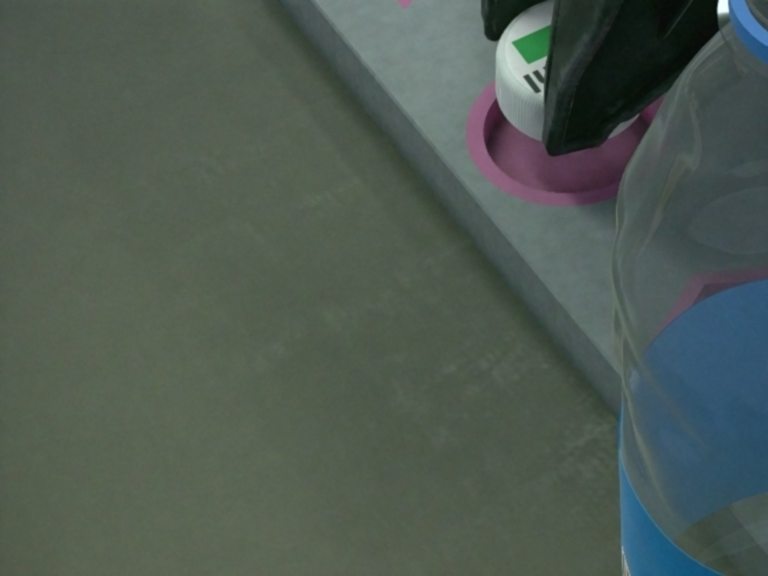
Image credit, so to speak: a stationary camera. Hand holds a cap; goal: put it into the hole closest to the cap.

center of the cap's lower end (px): x=571, y=87
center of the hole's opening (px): x=568, y=128
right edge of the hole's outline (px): x=654, y=122
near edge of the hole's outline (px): x=572, y=192
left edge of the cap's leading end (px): x=495, y=90
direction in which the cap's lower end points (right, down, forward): [0.06, 0.59, 0.81]
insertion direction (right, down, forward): [0.09, 0.63, 0.77]
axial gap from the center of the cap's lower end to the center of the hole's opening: 11.2 mm
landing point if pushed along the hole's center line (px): x=573, y=122

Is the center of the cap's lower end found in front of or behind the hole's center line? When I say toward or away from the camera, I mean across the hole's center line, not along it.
behind

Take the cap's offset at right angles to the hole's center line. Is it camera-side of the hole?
No.

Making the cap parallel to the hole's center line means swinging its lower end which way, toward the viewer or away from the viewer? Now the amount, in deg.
toward, 3.2 deg

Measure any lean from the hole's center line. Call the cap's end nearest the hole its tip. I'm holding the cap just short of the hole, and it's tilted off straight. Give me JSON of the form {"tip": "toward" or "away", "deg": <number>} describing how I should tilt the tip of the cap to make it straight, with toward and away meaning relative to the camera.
{"tip": "toward", "deg": 3.2}

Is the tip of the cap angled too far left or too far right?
Too far left
